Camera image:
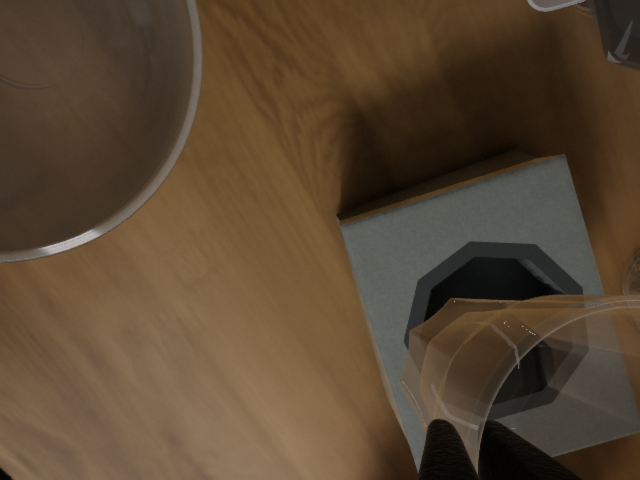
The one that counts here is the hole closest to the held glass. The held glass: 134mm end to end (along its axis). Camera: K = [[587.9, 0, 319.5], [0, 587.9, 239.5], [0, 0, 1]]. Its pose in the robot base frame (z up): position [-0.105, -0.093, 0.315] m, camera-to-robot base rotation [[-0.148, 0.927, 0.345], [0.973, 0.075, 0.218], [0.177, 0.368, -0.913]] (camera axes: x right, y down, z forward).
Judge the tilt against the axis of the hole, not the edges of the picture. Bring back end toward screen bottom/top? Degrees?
Toward screen bottom, 7°
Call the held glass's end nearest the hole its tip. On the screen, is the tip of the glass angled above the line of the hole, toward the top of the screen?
No
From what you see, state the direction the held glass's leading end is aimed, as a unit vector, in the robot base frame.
[0.39, 0.18, -0.90]
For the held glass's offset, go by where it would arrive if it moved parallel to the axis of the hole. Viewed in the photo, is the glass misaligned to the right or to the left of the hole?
Left
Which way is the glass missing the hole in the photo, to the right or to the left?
It's missing it to the left.
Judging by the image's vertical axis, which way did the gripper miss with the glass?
Down
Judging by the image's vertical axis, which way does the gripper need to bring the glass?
Up
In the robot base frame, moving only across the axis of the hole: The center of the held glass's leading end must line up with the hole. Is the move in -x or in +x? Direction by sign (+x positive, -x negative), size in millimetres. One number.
-16.1
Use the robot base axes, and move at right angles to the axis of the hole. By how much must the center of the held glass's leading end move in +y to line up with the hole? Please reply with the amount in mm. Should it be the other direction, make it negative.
14.0
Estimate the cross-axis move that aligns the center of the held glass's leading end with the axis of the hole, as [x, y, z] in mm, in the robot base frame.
[-16.1, 14.0, -0.7]
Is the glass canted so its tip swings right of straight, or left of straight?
Left
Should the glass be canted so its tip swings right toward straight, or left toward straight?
Right
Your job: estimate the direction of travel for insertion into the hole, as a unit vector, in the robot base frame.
[0.26, 0.25, -0.94]
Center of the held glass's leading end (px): (472, 370)
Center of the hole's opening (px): (496, 330)
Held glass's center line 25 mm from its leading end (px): (490, 381)
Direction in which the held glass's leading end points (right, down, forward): [-0.04, 0.04, 1.00]
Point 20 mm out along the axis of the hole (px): (508, 340)
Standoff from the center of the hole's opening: 20.2 mm
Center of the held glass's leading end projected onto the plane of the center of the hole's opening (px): (463, 358)
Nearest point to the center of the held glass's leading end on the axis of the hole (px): (508, 340)
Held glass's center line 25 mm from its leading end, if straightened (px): (485, 389)
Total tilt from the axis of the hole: 9°
